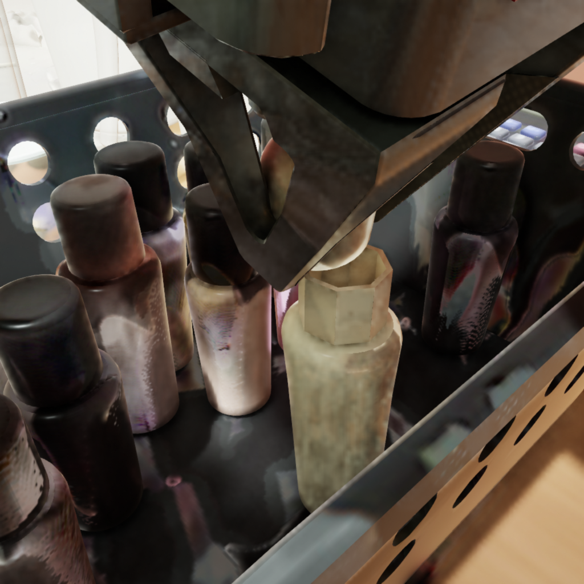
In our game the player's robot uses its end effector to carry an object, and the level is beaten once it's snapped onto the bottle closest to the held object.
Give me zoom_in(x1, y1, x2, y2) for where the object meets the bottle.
zoom_in(190, 100, 490, 400)
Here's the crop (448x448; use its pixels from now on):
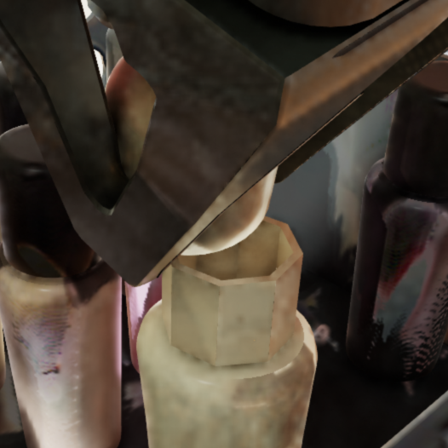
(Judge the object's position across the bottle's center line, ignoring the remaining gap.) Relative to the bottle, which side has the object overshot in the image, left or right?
Left
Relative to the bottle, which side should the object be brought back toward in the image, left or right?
Right
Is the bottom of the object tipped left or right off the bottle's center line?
Left
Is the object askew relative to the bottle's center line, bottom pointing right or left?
Left
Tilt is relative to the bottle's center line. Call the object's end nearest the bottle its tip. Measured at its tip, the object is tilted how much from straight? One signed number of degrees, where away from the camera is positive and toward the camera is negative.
+18°
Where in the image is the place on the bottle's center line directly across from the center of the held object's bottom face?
(234, 202)
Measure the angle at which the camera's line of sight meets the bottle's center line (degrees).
56 degrees
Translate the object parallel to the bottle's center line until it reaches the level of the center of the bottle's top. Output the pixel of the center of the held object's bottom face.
(183, 230)
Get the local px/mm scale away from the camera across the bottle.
3.5
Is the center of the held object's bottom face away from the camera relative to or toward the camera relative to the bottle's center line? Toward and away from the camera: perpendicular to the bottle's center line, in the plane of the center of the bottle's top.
Away
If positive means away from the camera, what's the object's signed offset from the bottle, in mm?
+3.6 mm
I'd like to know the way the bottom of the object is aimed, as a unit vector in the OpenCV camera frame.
[-0.06, 0.57, 0.82]
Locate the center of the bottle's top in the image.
(231, 244)
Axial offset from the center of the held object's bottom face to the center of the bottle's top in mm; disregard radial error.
7.9 mm
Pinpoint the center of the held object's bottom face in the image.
(184, 188)
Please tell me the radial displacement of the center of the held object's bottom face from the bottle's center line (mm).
8.6 mm
